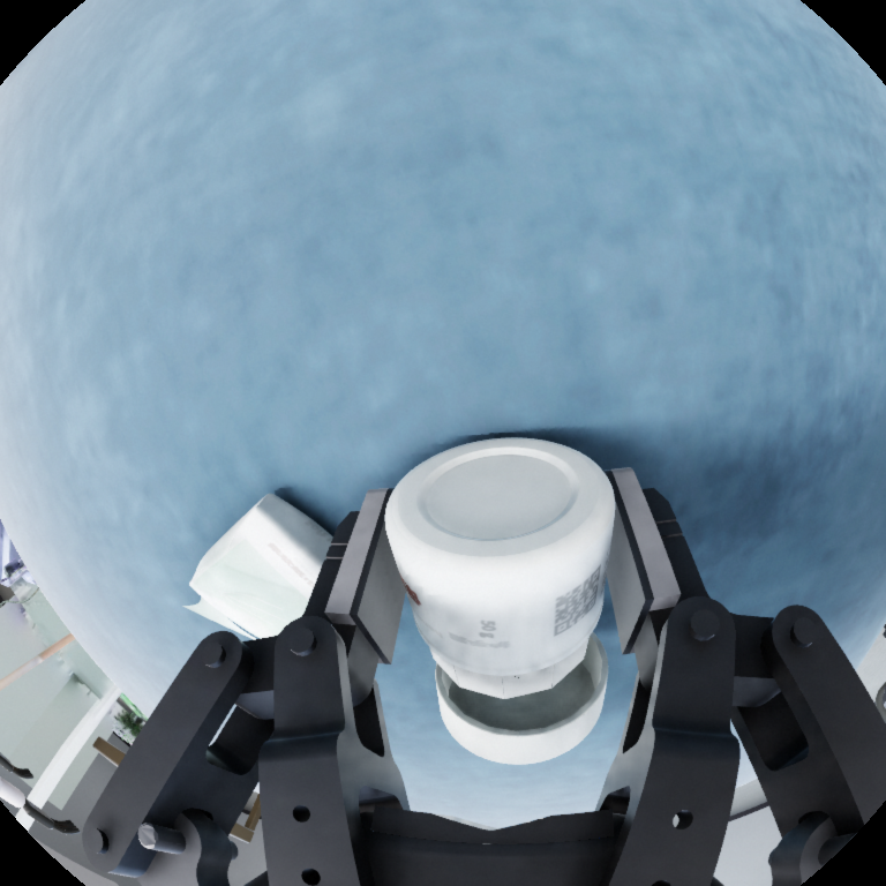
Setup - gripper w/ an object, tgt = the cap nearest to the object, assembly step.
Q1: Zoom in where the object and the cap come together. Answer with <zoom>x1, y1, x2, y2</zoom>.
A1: <zoom>330, 320, 830, 820</zoom>
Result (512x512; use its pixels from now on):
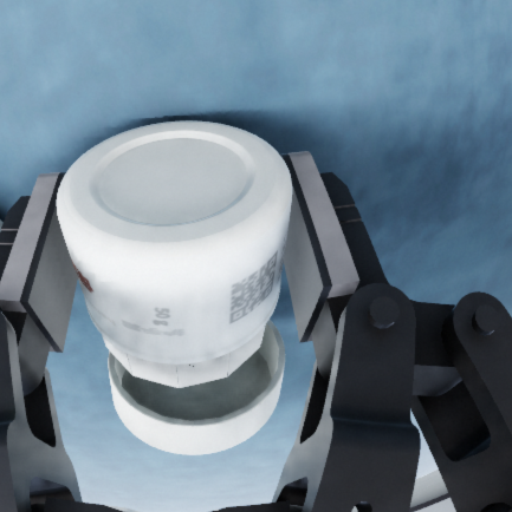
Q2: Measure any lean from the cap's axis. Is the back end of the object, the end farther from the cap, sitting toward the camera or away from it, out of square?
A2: Toward the camera
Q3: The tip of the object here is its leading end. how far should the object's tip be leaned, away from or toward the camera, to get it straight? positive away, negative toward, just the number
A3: -8°
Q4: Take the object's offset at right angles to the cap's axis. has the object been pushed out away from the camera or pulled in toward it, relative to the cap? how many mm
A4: pushed out away from the camera, 4 mm
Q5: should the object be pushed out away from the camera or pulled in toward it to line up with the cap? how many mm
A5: pulled in toward the camera, 4 mm
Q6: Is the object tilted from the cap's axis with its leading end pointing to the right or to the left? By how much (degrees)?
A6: 1 deg right
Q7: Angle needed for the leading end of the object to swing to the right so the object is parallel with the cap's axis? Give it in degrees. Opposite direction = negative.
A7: -1
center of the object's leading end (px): (184, 314)
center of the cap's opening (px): (196, 351)
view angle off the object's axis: 36 deg
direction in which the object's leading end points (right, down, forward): [0.16, 0.88, 0.44]
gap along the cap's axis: 13 mm
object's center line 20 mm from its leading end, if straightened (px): (182, 259)
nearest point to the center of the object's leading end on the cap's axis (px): (196, 322)
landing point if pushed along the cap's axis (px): (185, 342)
